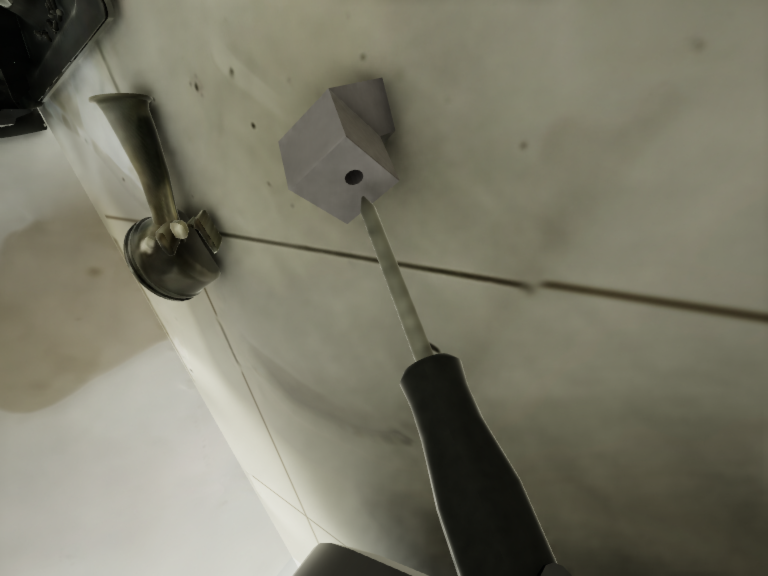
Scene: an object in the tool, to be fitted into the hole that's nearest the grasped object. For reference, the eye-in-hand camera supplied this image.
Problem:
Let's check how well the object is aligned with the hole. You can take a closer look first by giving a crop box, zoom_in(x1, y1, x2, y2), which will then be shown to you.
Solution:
zoom_in(310, 170, 420, 280)
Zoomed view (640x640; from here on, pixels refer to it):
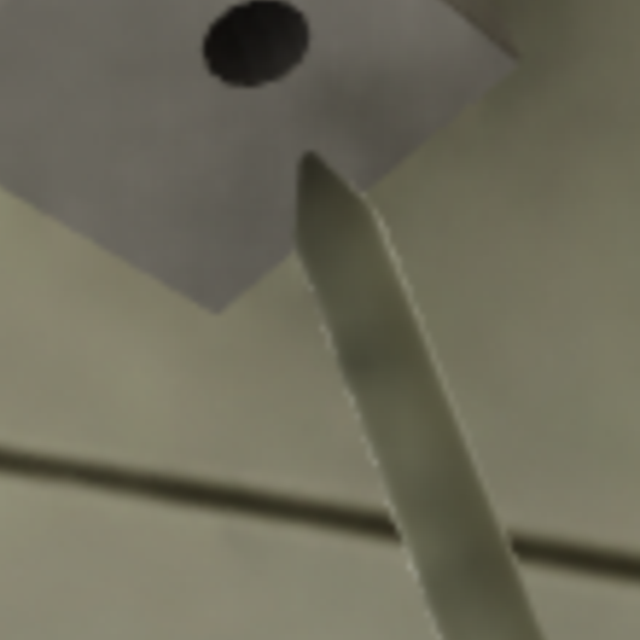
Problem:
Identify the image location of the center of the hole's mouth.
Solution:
(256,43)
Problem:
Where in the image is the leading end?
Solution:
(309,159)
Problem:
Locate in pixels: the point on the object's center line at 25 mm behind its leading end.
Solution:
(437,495)
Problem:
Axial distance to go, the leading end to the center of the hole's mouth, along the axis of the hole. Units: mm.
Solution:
6.7 mm
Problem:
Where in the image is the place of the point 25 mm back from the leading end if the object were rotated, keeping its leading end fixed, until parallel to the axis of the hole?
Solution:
(429,495)
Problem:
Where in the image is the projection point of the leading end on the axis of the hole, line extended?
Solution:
(284,123)
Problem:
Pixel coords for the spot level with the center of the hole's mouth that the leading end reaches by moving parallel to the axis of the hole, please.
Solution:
(281,80)
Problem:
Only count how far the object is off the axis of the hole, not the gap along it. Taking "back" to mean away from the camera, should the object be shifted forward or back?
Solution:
forward
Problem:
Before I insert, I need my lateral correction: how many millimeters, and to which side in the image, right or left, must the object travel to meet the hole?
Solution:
0.6 mm, left
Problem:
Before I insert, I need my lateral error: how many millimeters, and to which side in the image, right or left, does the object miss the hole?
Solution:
0.6 mm, right
